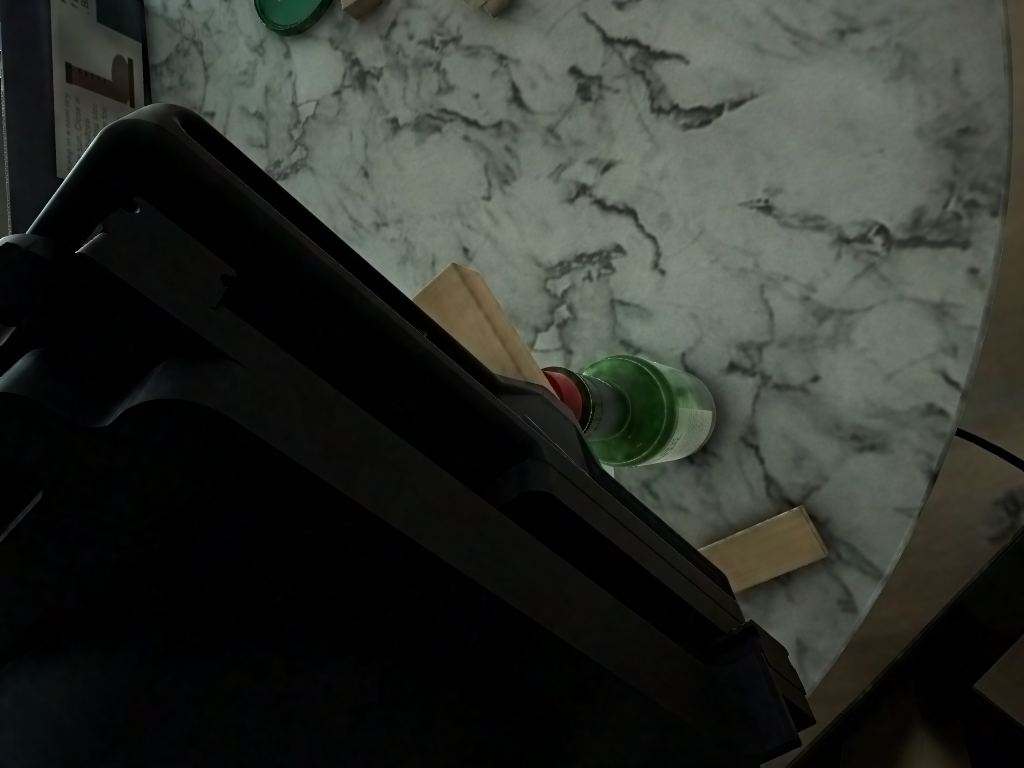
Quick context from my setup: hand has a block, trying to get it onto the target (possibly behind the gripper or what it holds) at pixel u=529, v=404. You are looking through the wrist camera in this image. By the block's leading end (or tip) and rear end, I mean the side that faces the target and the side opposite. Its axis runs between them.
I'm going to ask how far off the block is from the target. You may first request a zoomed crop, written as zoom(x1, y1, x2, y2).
zoom(290, 260, 680, 650)
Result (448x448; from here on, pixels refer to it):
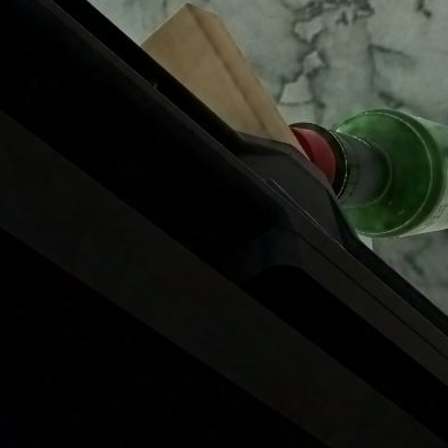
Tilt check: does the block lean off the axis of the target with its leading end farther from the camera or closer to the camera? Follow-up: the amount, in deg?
farther, 1 degree
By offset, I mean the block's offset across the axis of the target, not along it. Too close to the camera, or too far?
Too close.
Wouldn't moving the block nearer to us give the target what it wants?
No
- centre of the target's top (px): (275, 166)
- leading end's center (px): (256, 167)
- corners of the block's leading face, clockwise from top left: (147, 75), (218, 13), (385, 277), (297, 334)
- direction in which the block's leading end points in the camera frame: [0.45, 0.05, 0.89]
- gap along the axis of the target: 26.0 mm
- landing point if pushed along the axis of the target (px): (301, 170)
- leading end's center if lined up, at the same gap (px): (228, 163)
